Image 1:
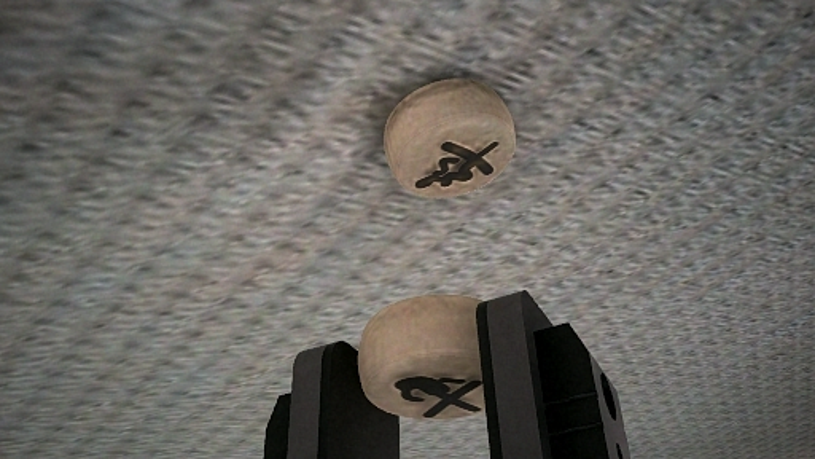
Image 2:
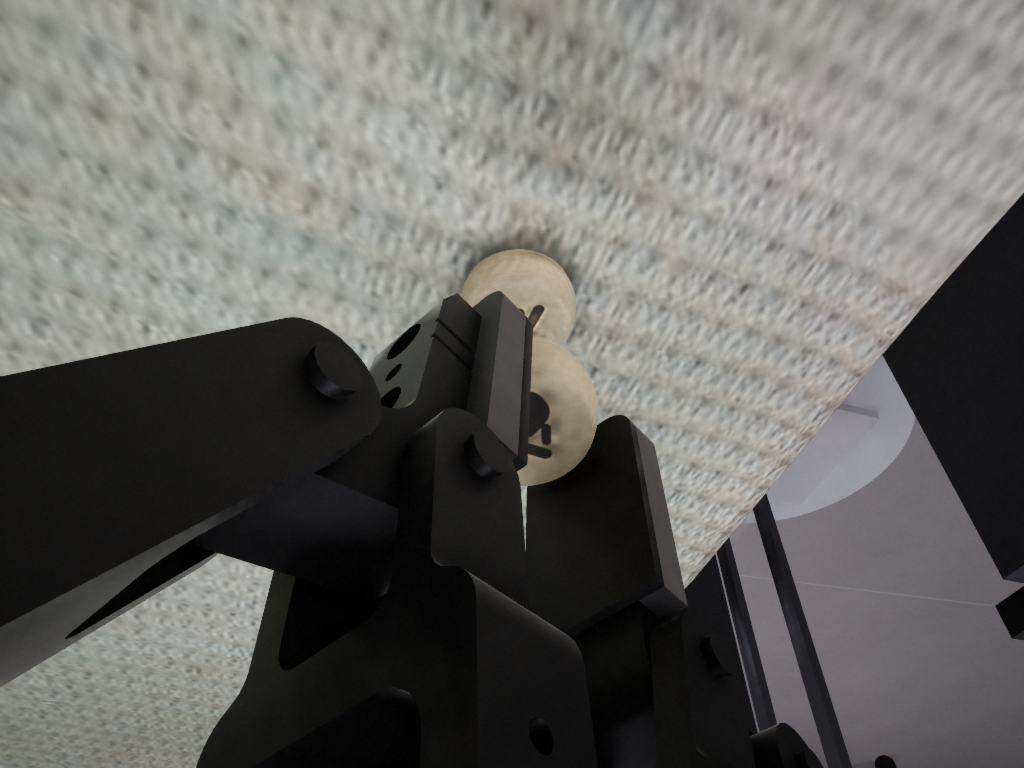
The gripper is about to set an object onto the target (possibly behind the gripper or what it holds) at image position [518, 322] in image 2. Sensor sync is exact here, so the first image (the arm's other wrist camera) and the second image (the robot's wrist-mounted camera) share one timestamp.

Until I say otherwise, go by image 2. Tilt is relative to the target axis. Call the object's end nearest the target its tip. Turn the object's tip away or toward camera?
toward

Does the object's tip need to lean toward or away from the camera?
It needs to lean toward the camera.

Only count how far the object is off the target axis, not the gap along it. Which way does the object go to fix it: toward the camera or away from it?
Away from the camera, 13.3 mm.

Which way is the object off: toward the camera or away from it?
Toward the camera, 13.3 mm.

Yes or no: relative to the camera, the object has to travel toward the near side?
No

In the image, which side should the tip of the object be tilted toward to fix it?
Left
